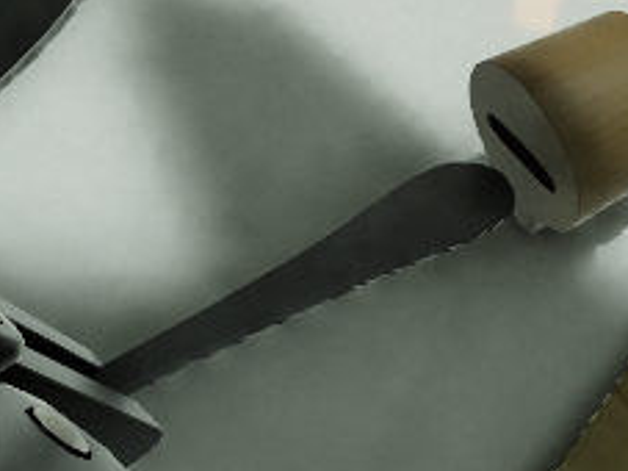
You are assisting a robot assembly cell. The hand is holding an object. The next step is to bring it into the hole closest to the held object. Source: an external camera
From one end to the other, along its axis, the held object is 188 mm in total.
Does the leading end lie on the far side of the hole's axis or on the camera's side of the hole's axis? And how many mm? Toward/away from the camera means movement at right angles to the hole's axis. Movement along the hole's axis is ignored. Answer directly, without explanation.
Far side, 6.1 mm
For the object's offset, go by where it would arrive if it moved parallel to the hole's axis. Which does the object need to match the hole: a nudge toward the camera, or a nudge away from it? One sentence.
It needs a nudge toward the camera.
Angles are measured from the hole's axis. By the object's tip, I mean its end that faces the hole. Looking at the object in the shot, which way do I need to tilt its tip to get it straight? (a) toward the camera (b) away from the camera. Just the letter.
a
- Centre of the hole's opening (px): (520, 151)
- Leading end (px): (501, 175)
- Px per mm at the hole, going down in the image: 4.2
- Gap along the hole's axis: 5.1 mm
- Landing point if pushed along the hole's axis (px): (518, 166)
